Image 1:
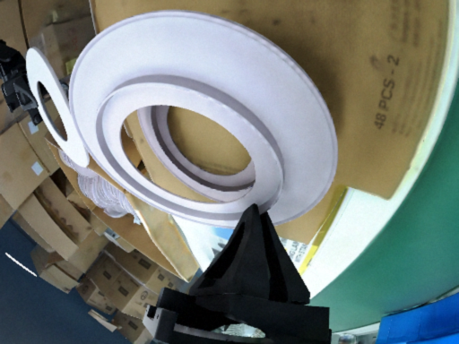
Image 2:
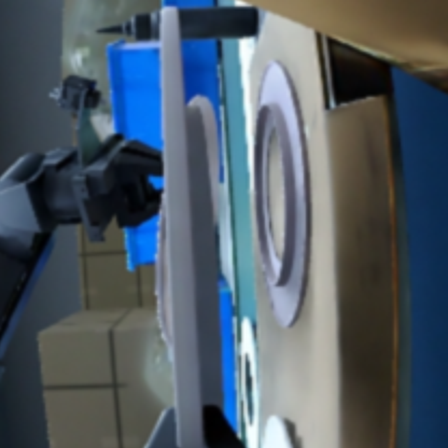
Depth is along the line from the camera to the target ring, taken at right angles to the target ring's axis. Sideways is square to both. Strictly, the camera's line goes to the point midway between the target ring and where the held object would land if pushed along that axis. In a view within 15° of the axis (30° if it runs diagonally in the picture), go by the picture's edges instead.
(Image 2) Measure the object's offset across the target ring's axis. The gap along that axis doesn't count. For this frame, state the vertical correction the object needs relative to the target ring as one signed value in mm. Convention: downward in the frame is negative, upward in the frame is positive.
+20 mm

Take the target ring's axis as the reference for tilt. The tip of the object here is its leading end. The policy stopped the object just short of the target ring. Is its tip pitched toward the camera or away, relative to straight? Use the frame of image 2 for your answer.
Its tip is pitched toward the camera.

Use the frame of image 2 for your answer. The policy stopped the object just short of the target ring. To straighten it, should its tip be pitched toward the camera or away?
Its tip should be pitched away from the camera.

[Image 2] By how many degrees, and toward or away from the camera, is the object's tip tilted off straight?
12 degrees, toward the camera.

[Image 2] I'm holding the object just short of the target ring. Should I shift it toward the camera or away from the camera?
I should shift it toward the camera.

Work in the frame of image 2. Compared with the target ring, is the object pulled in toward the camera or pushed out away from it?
Pushed out

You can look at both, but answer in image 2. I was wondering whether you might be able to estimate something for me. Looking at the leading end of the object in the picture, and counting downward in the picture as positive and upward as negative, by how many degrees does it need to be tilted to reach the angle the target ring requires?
-9°

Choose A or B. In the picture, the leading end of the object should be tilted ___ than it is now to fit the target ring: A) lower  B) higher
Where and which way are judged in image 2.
B

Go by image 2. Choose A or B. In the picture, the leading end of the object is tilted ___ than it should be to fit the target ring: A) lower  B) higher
A
